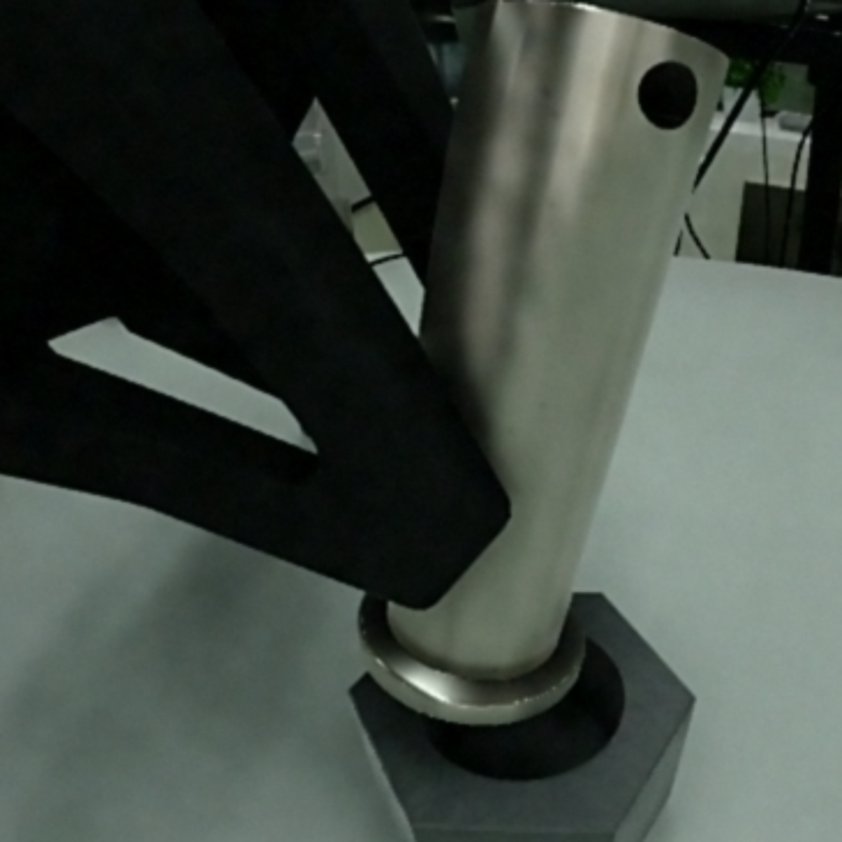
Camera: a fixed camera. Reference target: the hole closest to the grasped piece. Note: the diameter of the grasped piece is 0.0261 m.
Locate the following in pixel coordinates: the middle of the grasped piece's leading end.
(469, 640)

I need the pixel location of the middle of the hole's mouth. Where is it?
(519, 692)

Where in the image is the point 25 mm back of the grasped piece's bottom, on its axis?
(507, 447)

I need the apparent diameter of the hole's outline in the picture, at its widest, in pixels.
210

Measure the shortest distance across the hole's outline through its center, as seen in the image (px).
160

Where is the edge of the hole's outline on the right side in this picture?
(623, 684)

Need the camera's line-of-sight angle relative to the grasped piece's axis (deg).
48

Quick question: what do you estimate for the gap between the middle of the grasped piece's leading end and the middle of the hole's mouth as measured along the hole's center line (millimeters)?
10.3

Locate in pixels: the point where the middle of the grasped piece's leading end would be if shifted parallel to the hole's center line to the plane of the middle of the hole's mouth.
(475, 698)

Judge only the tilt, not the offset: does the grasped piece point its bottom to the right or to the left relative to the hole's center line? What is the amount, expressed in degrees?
12° left

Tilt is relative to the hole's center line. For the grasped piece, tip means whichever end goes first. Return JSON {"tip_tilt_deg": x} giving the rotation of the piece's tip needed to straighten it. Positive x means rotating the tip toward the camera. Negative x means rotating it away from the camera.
{"tip_tilt_deg": -2}

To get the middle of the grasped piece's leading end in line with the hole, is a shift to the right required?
Yes

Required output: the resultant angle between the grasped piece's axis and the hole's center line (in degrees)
12
